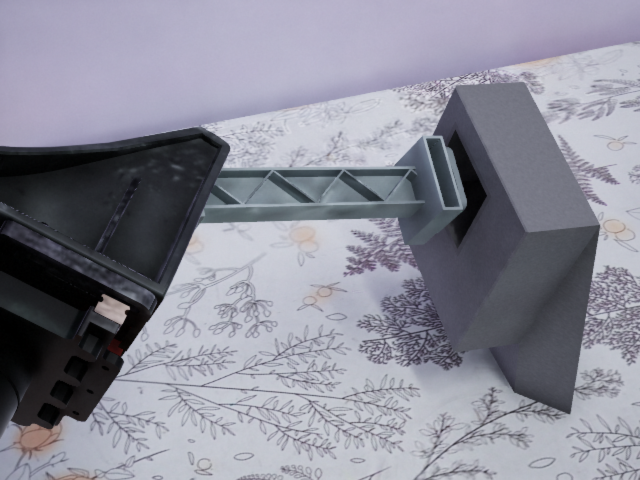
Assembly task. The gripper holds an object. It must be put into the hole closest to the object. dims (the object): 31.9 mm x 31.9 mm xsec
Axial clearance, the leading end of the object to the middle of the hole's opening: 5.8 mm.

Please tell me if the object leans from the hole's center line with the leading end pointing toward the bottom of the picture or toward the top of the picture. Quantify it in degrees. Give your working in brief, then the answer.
Leading end at [443, 190]
50 mm back along its center line: [331, 192]
If it were straight, that would be at [326, 200]
The difference has a component of 7.8 px toward the top of the picture
At about 2.65 px/mm, that's 7.8 / 2.65 = 2.9 mm
Its back end leans asin(2.9 / 50) = 3° that way, so its leading end points toward the bottom of the picture
So: 3 degrees down
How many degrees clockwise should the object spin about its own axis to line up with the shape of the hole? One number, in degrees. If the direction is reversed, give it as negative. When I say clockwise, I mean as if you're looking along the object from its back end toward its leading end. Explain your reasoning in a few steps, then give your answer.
Across its leading end, its midline runs from [435, 160] to [452, 221]
Matched to the hole, that would run from [431, 164] to [455, 217]
So it's rolled about 13° clockwise
So: -13
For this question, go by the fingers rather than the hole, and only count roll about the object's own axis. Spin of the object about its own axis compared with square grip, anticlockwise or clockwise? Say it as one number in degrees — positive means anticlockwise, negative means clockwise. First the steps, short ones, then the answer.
Across its leading end, its midline runs from [435, 160] to [452, 221]
Square in the fingers, that would run from [434, 161] to [452, 220]
So it's rolled about 2° clockwise
So: -2
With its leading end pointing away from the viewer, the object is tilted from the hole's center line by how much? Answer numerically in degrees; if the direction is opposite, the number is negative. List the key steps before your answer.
If it were straight, the object would be seen about 62° from end-on
It's seen about 57° from end-on
Its back end leans 62 - 57 = 5° toward the viewer, so its leading end points away from the viewer
So: 5
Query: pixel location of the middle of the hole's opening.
[456, 189]
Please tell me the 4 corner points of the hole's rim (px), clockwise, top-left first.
[455, 129], [487, 195], [457, 249], [428, 184]
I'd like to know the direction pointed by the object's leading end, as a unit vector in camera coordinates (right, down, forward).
[0.89, -0.03, 0.45]
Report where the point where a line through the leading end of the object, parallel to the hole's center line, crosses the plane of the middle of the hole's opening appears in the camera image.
[456, 189]
